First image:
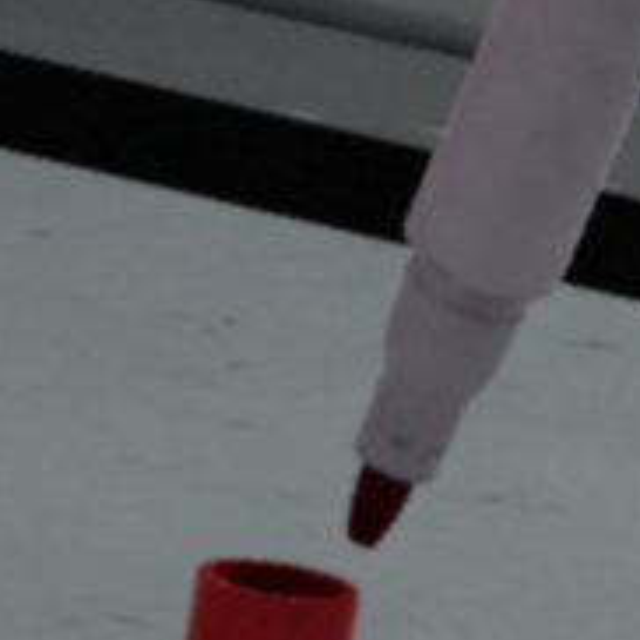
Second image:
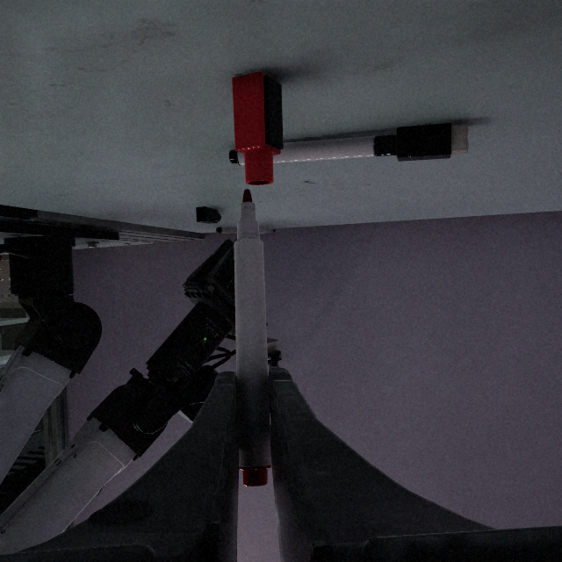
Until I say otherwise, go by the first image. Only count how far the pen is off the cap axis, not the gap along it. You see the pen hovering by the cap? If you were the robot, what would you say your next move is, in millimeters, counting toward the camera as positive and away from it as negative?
+2 mm
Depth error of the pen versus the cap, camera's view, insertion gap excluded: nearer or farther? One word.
farther
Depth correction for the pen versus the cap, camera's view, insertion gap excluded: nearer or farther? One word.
nearer
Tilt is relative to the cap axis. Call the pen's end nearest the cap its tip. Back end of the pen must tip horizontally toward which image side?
Left
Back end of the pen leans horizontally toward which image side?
Right
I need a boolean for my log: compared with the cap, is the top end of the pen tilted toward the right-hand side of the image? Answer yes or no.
yes
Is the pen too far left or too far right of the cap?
right
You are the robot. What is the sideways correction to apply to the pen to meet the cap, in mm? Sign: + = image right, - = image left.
-4 mm
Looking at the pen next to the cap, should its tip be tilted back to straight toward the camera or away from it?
Its tip should be tilted back toward the camera.
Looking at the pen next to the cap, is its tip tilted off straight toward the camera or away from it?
Its tip is tilted off away from the camera.
